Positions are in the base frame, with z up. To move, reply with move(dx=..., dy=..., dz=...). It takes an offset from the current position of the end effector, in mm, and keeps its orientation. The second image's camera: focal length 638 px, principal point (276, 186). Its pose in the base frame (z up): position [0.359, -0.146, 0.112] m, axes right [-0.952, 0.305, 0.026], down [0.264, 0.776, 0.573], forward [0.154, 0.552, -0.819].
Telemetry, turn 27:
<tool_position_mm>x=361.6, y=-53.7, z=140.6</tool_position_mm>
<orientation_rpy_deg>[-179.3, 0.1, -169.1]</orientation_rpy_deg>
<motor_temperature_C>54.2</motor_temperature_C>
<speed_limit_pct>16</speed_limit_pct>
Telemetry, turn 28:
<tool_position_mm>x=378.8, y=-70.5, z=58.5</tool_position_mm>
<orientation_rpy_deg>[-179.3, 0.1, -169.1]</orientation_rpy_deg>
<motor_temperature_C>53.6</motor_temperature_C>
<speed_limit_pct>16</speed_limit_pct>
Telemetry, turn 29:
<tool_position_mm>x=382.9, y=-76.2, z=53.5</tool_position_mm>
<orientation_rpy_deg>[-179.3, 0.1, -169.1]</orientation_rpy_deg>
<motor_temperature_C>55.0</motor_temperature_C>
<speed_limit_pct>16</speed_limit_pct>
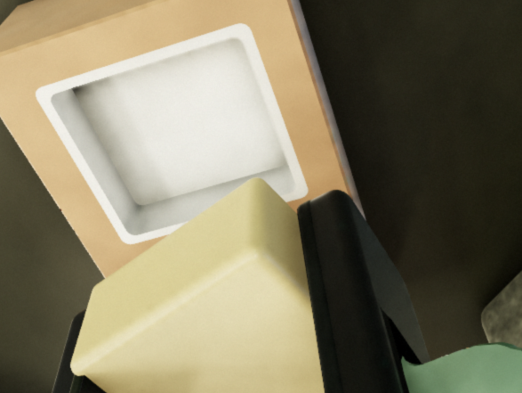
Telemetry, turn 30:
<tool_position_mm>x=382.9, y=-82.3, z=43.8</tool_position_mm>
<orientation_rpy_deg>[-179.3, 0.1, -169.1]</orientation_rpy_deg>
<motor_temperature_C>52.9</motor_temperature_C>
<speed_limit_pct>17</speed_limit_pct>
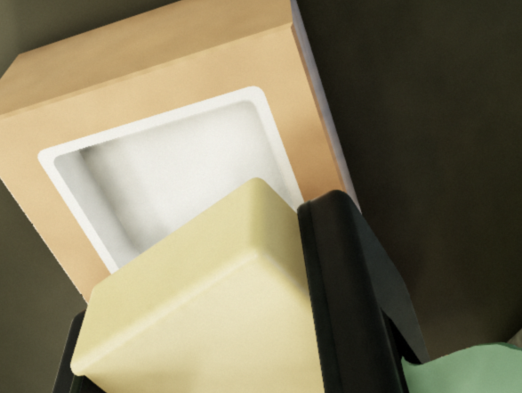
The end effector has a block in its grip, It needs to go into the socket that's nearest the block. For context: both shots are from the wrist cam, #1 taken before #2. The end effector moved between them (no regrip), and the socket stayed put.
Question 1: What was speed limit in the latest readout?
17%

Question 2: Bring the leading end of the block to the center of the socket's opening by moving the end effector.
move(dx=6.9, dy=-6.8, dz=-15.3)
